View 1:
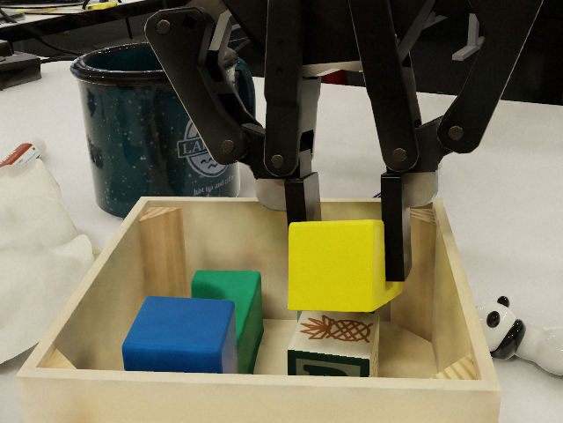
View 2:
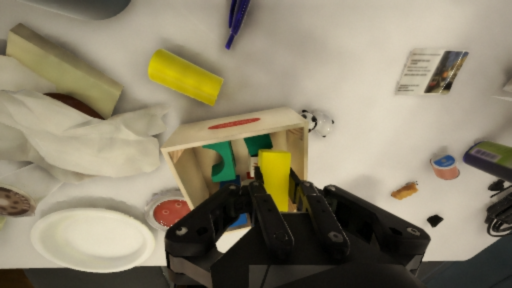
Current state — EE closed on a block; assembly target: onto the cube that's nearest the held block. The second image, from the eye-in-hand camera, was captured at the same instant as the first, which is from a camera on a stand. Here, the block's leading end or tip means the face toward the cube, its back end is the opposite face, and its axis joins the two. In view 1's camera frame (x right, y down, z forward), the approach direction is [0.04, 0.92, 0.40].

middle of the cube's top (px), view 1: (334, 330)
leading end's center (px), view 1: (349, 301)
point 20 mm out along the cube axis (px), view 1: (334, 283)
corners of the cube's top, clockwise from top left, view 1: (303, 305), (381, 312), (370, 359), (284, 349)
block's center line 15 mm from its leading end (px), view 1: (349, 259)
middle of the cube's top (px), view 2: (262, 166)
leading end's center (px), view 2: (270, 174)
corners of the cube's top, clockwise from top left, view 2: (250, 156), (275, 155), (273, 175), (250, 177)
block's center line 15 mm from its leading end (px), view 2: (272, 178)
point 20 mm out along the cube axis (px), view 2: (266, 177)
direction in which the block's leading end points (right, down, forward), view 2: [-0.06, -0.06, 1.00]
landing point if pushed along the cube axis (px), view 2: (267, 167)
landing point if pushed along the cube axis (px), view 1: (349, 334)

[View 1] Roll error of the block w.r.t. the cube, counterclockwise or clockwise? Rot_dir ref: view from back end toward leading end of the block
clockwise

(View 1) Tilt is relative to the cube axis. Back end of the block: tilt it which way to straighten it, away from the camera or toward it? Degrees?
Toward the camera, 24°

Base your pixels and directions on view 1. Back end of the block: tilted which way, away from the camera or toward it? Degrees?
Away from the camera, 24°

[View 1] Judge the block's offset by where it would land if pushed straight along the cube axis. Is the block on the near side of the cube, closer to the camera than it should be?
Yes

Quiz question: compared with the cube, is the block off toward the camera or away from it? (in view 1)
Toward it

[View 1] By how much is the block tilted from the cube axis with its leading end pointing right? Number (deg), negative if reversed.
1

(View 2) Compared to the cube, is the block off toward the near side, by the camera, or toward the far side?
Toward the far side, 3.7 mm.

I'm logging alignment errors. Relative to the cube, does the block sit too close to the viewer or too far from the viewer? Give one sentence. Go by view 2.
It sits too far from the viewer.
